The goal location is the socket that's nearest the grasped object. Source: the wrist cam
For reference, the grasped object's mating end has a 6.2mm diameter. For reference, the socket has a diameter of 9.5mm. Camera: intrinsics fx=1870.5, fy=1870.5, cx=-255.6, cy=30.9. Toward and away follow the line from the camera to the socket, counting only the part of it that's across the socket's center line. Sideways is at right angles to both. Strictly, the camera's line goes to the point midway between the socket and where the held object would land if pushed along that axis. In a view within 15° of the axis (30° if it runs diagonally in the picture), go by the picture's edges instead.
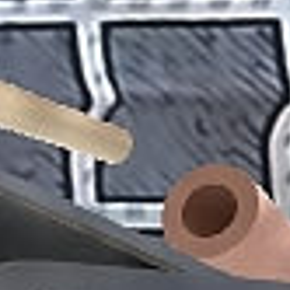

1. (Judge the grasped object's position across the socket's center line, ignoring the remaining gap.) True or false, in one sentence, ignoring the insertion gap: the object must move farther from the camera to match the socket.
False, it must not move farther from the camera.
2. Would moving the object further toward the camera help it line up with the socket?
Yes
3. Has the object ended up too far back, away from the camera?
Yes
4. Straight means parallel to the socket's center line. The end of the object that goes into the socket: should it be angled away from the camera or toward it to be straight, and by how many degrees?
Toward the camera, 12.1°
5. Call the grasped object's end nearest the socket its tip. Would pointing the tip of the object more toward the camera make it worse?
No
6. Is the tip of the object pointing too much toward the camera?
No
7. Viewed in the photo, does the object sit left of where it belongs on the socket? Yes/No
Yes
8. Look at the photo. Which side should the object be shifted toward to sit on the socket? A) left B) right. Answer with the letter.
B
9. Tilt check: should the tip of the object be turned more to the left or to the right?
left
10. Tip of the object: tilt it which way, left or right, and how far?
11.6° to the left
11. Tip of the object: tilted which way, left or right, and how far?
11.6° to the right
